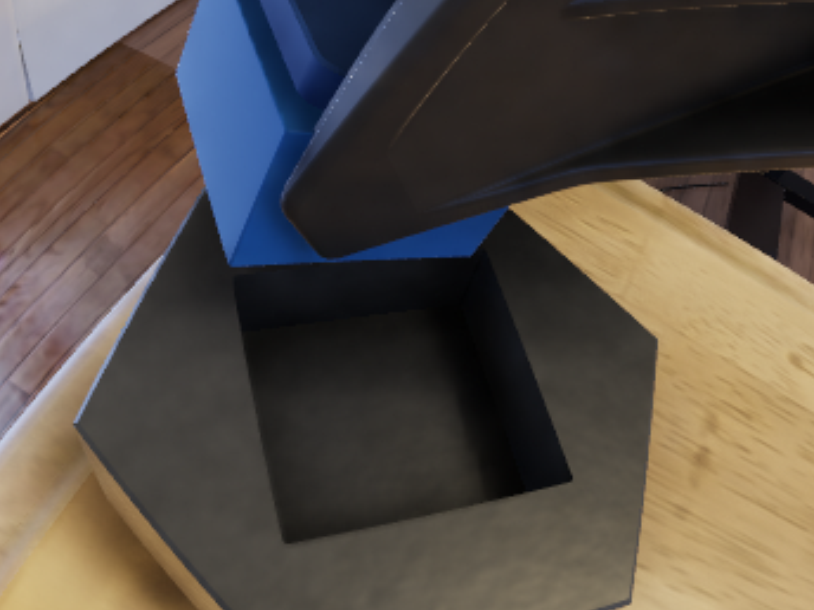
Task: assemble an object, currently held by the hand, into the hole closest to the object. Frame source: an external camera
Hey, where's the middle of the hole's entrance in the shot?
(397, 377)
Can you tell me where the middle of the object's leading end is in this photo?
(319, 161)
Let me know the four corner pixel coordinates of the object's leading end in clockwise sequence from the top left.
(174, 71), (385, 88), (472, 258), (228, 267)
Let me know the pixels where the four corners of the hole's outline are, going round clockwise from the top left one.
(231, 274), (485, 249), (575, 483), (283, 544)
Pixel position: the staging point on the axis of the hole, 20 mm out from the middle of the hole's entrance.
(433, 284)
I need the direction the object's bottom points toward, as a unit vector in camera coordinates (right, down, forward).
[-0.45, 0.56, 0.70]
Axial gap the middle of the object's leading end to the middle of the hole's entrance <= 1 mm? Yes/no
no
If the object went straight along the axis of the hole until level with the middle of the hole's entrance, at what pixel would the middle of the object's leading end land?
(309, 230)
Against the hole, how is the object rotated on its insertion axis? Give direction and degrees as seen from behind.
Anticlockwise 7°
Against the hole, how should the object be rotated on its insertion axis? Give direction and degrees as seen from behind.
Clockwise 7°
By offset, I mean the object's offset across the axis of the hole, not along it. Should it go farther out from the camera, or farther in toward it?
Farther in toward the camera, 19.6 mm.
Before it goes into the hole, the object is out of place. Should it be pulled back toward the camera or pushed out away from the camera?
Pulled back
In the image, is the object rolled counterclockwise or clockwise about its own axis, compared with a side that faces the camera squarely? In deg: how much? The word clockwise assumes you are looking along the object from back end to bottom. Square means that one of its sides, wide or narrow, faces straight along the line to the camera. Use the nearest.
35 degrees counterclockwise
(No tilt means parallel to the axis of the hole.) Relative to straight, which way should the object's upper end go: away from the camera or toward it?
Its upper end should go toward the camera.
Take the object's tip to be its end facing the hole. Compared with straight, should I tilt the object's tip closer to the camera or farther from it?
Farther from the camera.
